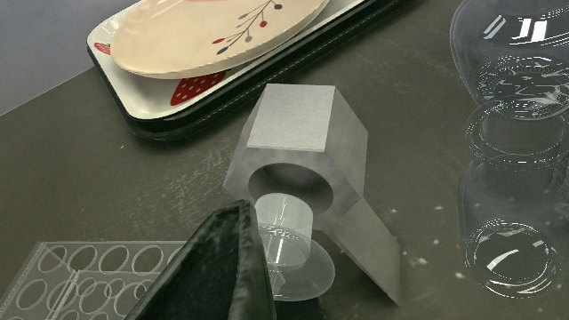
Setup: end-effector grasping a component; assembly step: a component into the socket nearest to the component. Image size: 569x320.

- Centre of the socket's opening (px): [290, 192]
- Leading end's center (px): [283, 212]
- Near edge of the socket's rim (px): [296, 164]
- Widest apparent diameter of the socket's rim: 86 px
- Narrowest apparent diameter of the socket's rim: 53 px
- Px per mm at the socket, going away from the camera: 1.9
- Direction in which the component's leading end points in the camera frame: [0.19, -0.71, 0.68]
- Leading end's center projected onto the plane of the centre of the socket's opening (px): [284, 209]
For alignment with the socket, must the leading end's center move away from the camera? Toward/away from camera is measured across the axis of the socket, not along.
No
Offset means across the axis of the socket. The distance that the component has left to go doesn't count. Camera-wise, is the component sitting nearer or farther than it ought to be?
farther
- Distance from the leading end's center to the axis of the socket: 10 mm
